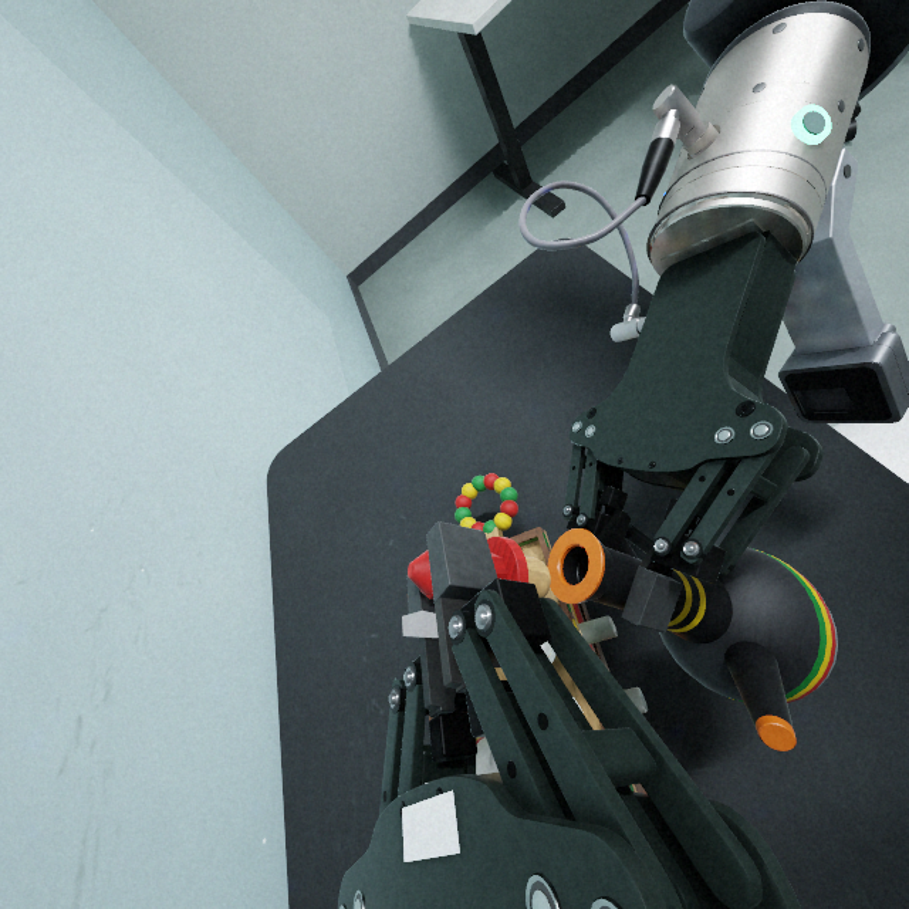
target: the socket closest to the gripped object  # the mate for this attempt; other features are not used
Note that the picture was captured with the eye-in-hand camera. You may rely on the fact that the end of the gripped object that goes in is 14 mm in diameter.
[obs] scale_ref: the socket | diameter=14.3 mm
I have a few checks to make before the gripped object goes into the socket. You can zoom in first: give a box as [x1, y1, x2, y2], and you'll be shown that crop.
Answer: [360, 390, 710, 740]
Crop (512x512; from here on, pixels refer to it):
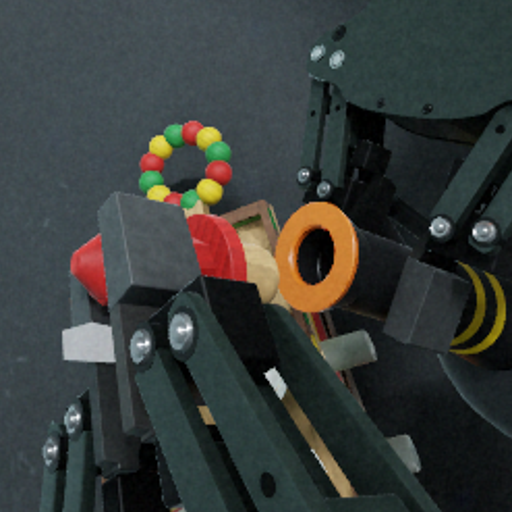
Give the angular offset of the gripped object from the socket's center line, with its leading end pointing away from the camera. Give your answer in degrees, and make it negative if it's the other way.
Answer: 5
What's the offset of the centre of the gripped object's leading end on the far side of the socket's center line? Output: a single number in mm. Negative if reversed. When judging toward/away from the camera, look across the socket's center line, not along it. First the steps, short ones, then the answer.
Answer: Leading end at (259, 277), socket at (311, 255)
Gap along the axis ≈ 20.9 mm
Pushed straight in, it lands at (328, 298)
Its miss has a component of 27.0 px nearer to the camera
Scale that way ≈ 3.03 px/mm
Offset = 27.0 / 3.03 = 8.9 mm
So: -8.9
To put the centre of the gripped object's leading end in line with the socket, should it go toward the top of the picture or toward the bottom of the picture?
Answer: Up
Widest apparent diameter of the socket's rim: 59 px
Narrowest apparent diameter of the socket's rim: 42 px
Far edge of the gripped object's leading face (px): (240, 270)
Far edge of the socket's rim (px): (291, 249)
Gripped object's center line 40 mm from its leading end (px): (100, 265)
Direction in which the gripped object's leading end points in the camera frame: [0.85, 0.21, 0.48]
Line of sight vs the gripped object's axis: 47°
